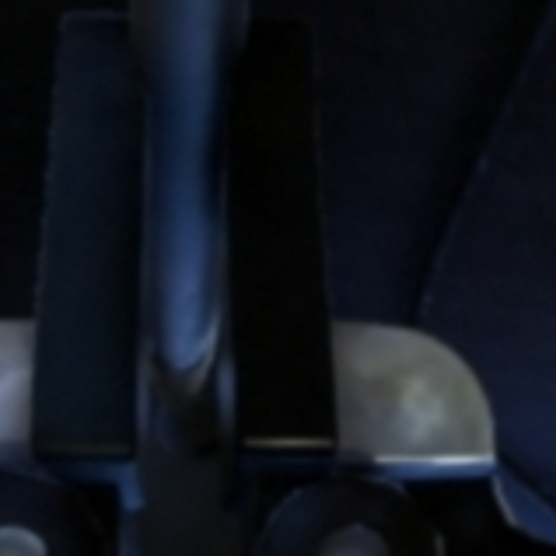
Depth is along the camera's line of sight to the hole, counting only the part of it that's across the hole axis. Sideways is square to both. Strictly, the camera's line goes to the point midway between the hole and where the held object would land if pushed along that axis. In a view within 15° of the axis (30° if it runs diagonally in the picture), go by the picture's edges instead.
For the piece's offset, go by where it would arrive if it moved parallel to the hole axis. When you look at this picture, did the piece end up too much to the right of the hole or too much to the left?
left

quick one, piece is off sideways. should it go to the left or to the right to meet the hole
to the right

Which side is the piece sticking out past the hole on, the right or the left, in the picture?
left

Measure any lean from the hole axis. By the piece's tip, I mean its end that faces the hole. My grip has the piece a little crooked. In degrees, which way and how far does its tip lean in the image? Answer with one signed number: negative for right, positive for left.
11°

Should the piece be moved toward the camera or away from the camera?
toward the camera

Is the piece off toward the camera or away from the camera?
away from the camera

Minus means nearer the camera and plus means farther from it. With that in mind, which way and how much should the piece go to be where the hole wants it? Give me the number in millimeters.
-3.3 mm
